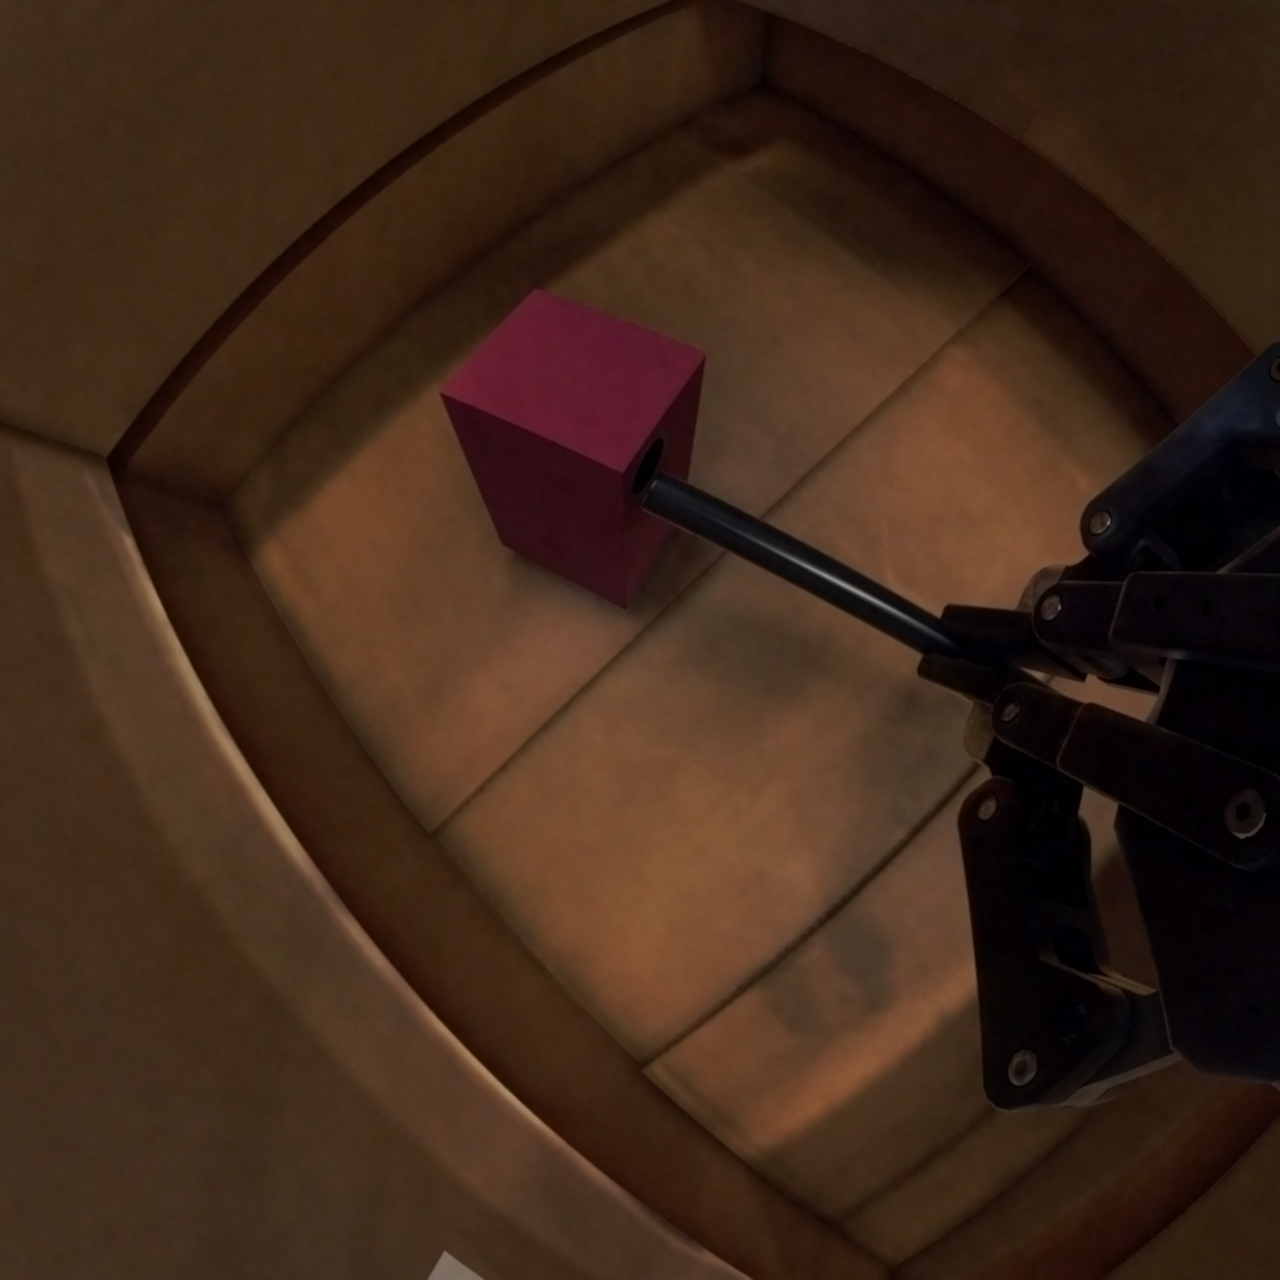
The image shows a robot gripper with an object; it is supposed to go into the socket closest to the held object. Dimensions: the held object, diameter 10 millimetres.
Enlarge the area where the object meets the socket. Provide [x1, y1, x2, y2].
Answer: [570, 390, 770, 590]
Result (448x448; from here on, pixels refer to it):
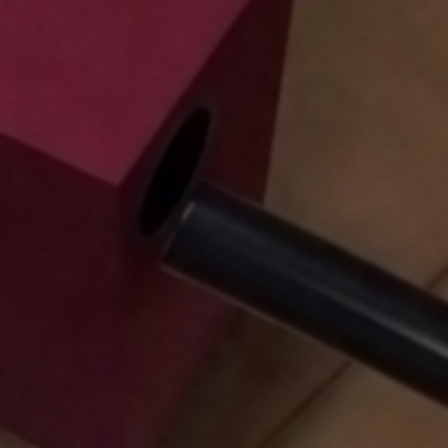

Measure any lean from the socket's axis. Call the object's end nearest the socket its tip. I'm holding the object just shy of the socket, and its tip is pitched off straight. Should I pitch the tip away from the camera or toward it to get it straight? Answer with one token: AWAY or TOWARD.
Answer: AWAY

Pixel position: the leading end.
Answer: (178, 220)

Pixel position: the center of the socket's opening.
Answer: (175, 171)

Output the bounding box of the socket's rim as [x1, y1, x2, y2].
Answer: [140, 106, 209, 236]

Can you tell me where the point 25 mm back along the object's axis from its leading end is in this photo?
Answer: (400, 331)

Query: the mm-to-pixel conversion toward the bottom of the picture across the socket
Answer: 9.8

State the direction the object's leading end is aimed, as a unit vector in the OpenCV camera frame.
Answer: [-0.90, -0.43, -0.05]

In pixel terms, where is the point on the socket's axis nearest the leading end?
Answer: (199, 182)

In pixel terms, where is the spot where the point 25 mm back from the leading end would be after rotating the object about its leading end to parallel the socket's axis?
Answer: (402, 332)

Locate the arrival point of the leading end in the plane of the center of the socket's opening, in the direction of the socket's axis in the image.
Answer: (154, 209)

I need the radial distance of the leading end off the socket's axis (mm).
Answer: 5 mm
